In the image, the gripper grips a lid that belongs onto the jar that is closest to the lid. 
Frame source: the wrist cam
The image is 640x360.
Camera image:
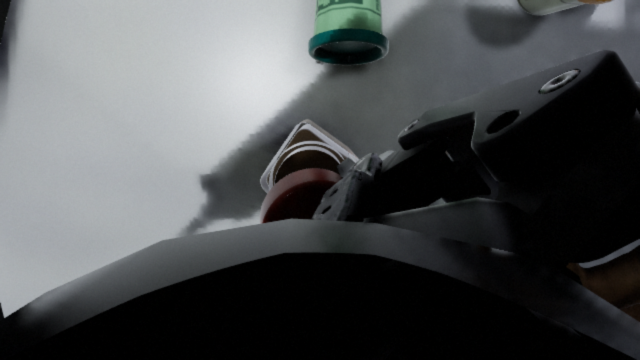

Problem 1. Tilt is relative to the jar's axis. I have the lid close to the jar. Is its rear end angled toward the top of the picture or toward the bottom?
Bottom

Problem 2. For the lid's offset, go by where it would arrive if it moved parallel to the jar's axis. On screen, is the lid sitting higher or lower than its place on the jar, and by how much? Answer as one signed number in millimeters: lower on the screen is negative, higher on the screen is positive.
-11.7 mm

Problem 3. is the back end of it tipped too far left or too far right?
right

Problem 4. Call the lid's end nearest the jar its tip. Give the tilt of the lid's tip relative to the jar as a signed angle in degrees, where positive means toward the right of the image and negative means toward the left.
-10°
